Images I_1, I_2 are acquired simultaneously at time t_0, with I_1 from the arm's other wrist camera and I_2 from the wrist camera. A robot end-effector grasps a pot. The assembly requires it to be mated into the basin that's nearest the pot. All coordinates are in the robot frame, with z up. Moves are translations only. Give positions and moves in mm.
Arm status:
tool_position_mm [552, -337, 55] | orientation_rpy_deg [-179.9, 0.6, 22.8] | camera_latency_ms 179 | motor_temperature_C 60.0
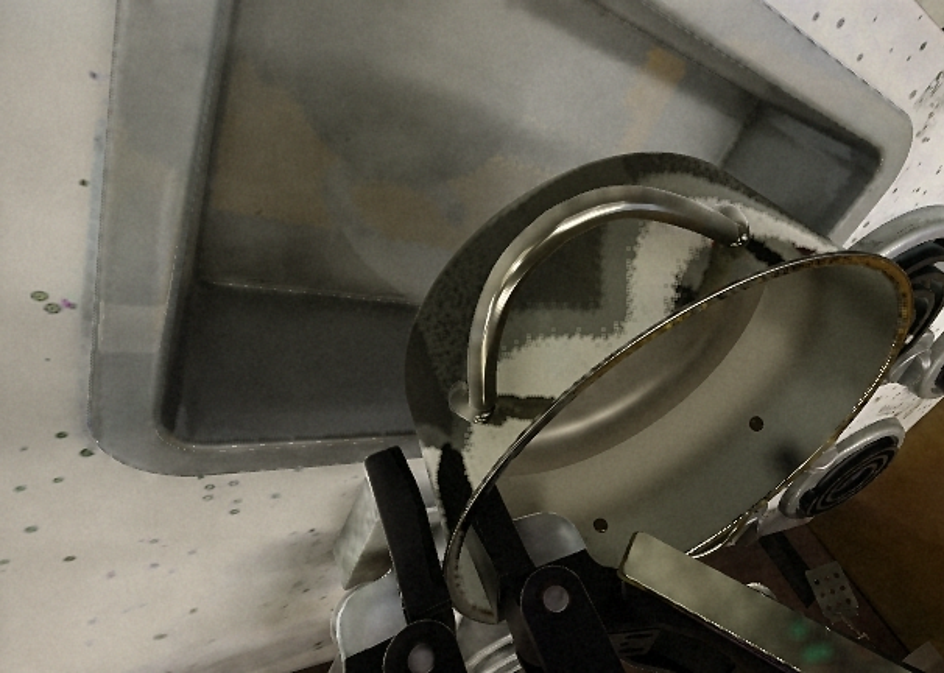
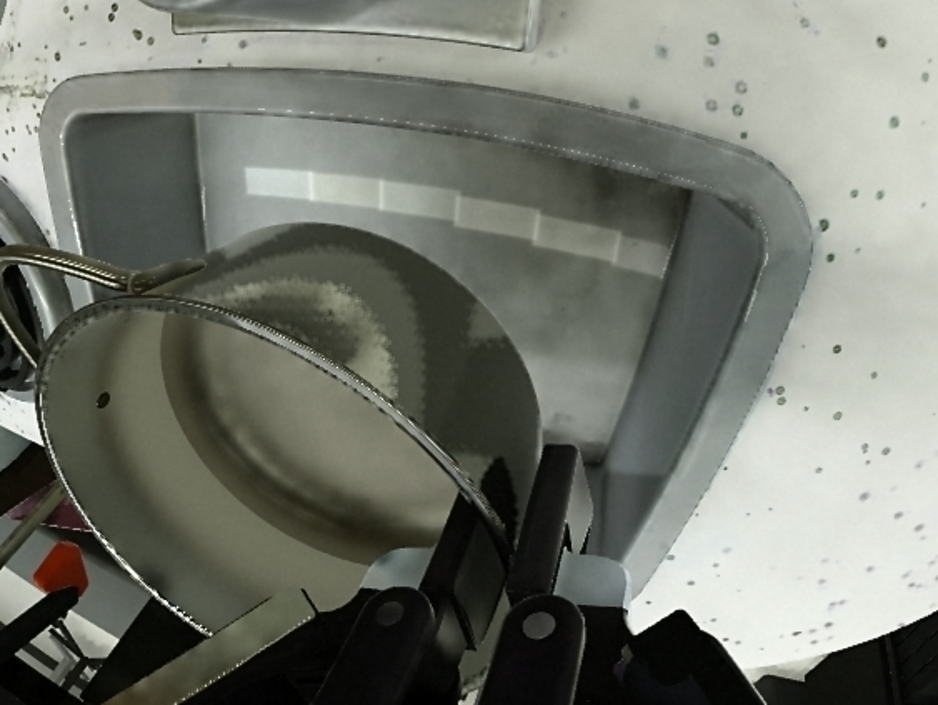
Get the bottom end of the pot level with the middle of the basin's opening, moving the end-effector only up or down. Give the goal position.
[552, -337, 37]
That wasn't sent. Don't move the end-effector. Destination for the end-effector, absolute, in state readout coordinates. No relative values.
[552, -337, 55]
